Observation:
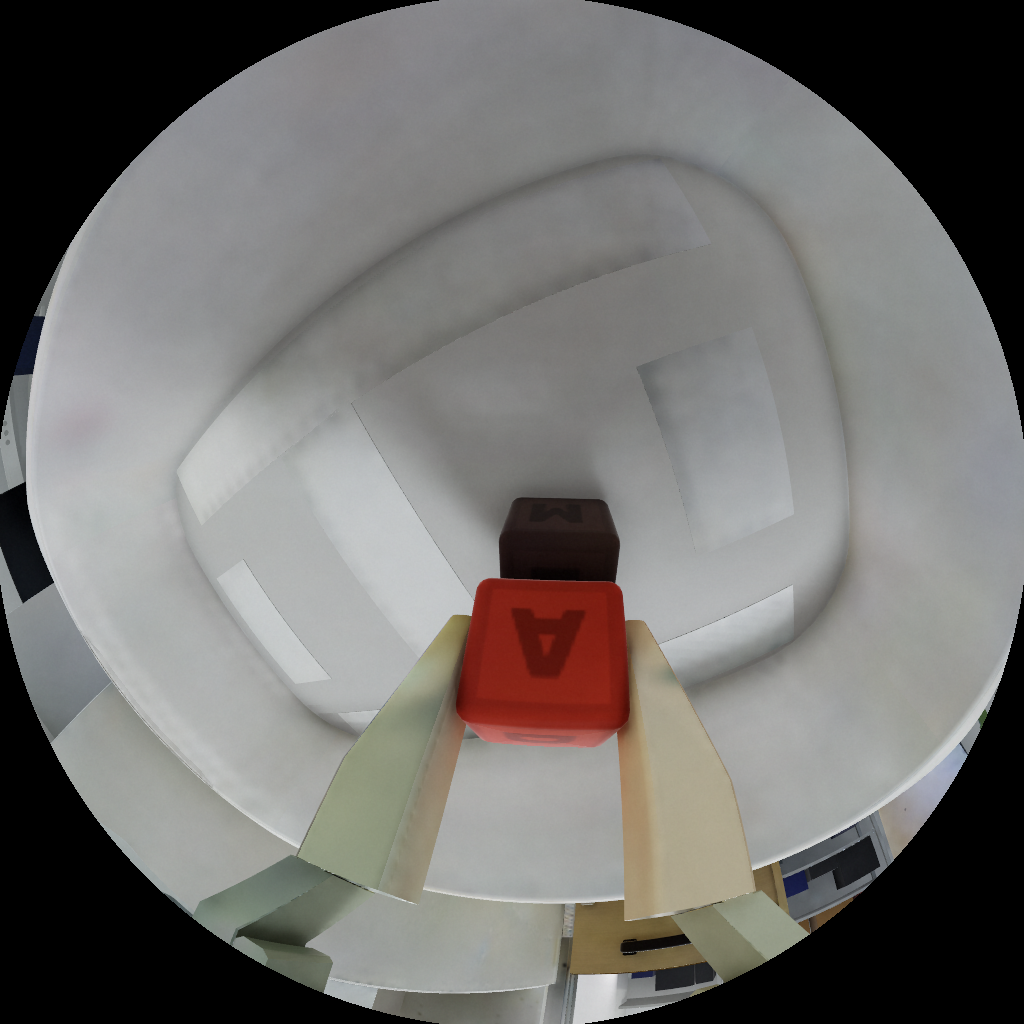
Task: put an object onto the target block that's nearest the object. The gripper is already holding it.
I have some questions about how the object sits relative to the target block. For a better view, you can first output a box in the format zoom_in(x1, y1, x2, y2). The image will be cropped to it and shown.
zoom_in(390, 470, 690, 770)
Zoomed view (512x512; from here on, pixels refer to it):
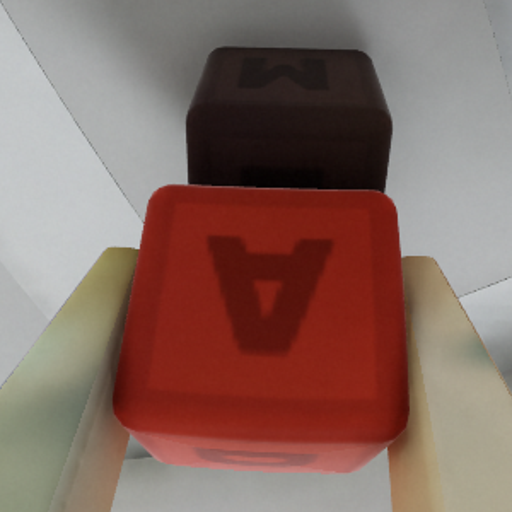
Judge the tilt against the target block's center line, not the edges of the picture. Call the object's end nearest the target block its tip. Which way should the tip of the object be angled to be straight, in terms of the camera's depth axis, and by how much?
Away from the camera, 24°
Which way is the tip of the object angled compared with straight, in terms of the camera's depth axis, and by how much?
Toward the camera, 24°
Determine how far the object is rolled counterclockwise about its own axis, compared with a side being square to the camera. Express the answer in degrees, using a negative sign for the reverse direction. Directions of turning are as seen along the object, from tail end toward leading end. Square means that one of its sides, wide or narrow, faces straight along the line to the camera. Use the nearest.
0
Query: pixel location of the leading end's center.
x=271, y=240
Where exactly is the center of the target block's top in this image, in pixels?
x=286, y=205
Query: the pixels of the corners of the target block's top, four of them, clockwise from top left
x=187, y=116, x=391, y=122, x=369, y=279, x=194, y=273
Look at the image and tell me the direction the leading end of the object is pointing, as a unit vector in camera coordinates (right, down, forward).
[0.10, -0.71, 0.70]
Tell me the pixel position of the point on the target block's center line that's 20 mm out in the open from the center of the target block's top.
x=283, y=283
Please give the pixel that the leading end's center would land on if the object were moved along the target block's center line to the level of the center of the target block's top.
x=273, y=207
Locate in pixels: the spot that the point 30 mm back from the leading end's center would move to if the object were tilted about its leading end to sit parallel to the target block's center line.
x=260, y=389
